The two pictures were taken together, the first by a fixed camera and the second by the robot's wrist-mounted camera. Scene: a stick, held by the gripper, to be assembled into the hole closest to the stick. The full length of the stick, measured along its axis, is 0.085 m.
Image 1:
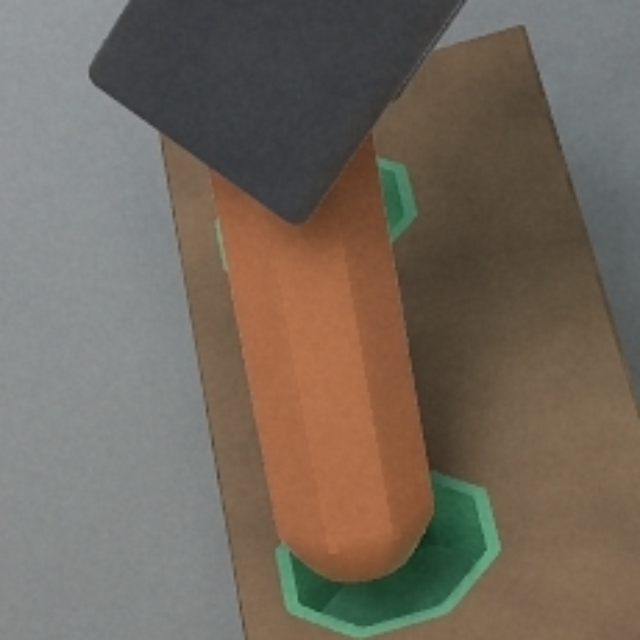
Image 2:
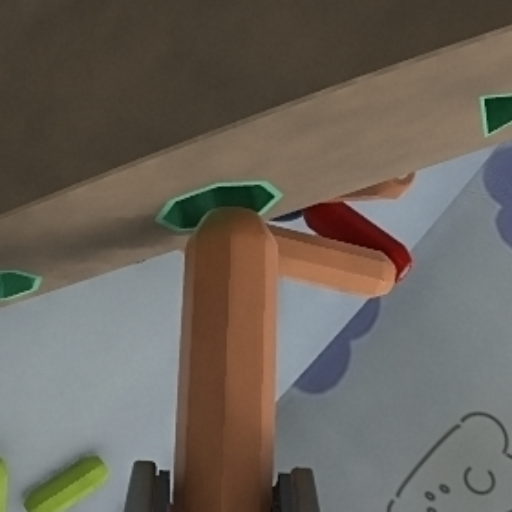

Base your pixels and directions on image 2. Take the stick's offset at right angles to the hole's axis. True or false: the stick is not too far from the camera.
False
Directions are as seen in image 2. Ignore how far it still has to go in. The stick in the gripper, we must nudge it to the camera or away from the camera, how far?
To the camera, 2.1 mm.
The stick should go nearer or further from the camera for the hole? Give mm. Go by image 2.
Nearer, 2.1 mm.
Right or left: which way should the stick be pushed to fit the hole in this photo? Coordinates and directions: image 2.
It should be pushed to the left.
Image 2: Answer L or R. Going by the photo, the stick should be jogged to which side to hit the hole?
L
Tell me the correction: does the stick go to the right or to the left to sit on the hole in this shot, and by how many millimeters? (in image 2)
To the left, 2.4 millimeters
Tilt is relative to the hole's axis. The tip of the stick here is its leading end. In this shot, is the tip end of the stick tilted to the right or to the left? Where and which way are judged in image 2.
It's tilted to the right.
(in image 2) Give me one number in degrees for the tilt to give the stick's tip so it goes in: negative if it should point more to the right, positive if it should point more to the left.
+14°
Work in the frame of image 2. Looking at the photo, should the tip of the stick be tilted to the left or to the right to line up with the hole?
To the left.
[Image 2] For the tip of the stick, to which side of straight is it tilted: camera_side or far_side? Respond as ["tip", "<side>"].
["tip", "far_side"]
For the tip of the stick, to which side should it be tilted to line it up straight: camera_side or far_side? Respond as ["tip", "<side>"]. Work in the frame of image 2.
["tip", "camera_side"]
